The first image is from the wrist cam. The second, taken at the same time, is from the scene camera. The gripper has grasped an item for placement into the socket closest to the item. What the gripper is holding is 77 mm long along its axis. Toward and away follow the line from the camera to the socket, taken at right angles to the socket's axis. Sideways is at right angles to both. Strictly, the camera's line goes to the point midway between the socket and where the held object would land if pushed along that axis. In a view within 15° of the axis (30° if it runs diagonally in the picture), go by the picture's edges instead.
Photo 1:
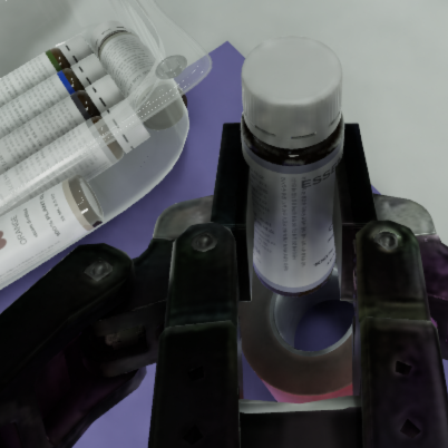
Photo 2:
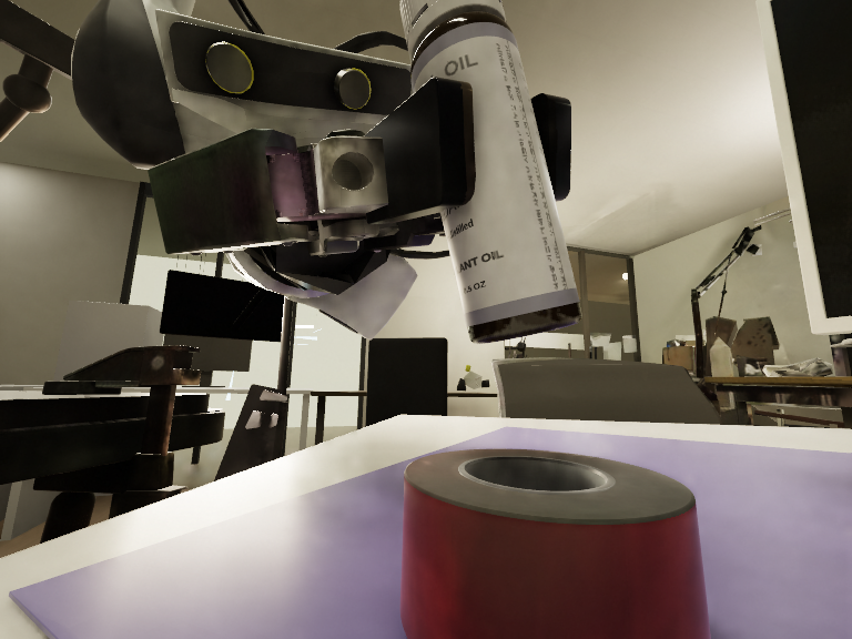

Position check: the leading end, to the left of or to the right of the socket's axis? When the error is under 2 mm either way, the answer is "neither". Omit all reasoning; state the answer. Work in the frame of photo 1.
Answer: neither

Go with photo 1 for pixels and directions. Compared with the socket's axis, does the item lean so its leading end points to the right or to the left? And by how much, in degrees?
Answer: Left, 13°

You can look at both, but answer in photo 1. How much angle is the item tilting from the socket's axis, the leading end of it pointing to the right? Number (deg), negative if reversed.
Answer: -13
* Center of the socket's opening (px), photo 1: (315, 306)
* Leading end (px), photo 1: (294, 259)
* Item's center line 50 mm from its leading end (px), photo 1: (292, 148)
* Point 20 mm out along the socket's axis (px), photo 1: (298, 274)
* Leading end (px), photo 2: (525, 333)
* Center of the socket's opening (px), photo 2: (530, 471)
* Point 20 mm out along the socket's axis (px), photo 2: (527, 370)
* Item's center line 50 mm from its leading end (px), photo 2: (472, 109)
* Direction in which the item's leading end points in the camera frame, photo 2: [0.22, 0.98, -0.05]
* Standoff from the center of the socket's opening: 27.7 mm
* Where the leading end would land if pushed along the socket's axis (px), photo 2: (529, 472)
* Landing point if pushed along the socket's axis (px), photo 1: (317, 304)
